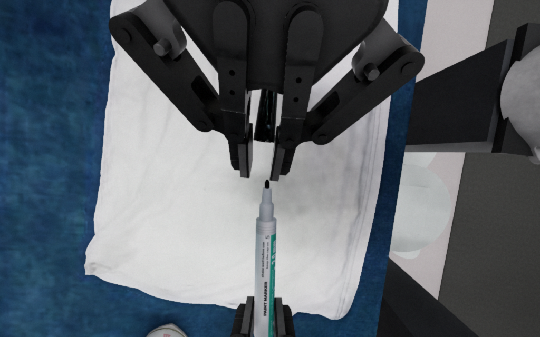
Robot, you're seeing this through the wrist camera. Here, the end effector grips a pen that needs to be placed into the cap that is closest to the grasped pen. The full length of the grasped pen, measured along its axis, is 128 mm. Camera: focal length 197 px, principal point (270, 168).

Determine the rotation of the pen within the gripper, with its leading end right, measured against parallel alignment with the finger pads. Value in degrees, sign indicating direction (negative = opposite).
0
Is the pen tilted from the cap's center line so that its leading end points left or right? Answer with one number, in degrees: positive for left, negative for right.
5
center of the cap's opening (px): (263, 141)
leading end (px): (267, 179)
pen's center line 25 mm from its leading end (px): (266, 210)
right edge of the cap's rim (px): (271, 142)
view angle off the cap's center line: 87°
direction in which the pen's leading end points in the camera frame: [0.02, -1.00, -0.06]
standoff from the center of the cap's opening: 29.0 mm
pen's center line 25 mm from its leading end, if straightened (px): (263, 210)
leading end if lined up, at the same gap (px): (259, 178)
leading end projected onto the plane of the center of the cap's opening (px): (271, 142)
